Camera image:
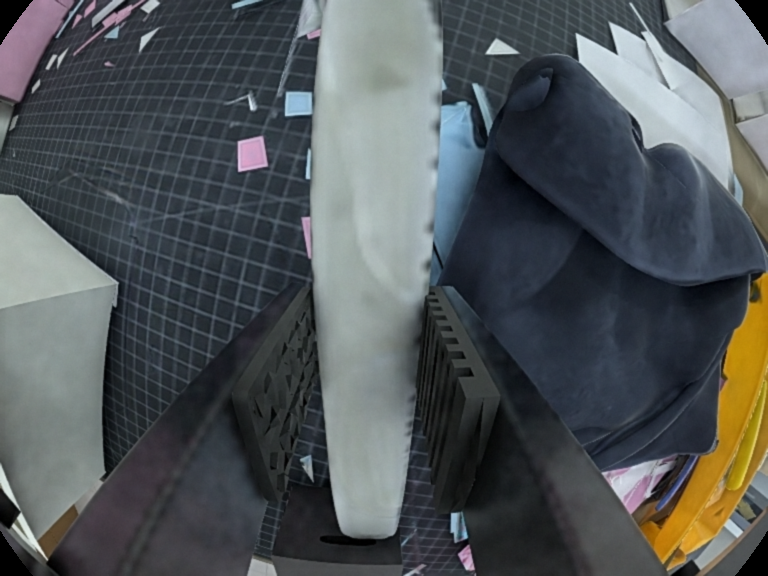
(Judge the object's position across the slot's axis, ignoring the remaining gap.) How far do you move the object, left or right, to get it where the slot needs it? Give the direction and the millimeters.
9.4 mm left
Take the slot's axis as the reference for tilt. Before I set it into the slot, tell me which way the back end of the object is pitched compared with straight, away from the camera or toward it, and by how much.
Toward the camera by 15°
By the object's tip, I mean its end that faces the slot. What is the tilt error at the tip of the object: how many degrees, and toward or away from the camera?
15° away from the camera
